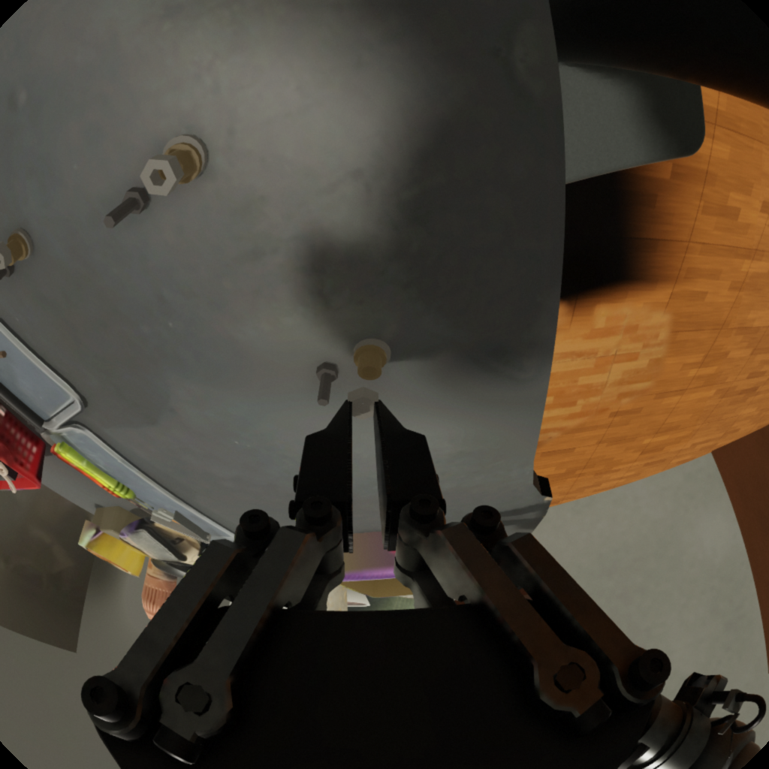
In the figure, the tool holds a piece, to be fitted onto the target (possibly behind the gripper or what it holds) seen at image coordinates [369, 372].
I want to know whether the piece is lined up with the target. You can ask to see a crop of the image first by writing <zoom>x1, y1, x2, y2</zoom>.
<zoom>330, 330, 430, 430</zoom>
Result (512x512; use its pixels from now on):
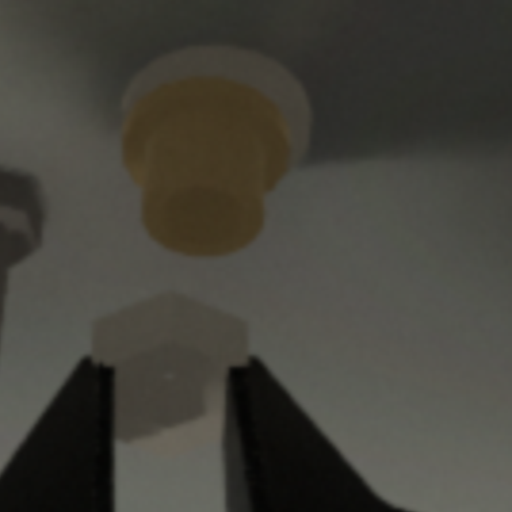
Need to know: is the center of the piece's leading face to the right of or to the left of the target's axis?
left
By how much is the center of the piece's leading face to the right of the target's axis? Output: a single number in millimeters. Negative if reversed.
-2.1
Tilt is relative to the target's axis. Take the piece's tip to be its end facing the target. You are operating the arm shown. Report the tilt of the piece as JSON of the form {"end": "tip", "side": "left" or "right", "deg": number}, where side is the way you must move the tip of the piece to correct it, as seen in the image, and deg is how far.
{"end": "tip", "side": "right", "deg": 3.2}
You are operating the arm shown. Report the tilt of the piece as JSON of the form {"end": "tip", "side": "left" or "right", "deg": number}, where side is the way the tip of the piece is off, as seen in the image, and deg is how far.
{"end": "tip", "side": "left", "deg": 3.2}
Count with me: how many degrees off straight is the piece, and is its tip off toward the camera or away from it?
4.3 degrees, away from the camera.
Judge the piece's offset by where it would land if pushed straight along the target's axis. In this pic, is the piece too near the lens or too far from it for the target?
Too near
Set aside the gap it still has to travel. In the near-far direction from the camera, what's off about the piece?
It's too near the camera.
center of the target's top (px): (203, 216)
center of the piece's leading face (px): (168, 351)
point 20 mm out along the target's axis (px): (194, 417)
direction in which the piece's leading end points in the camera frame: [-0.06, -0.71, 0.70]
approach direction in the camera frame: [0.00, -0.76, 0.65]
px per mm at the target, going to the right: 12.5
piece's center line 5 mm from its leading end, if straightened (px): (165, 405)
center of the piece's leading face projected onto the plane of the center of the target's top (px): (177, 201)
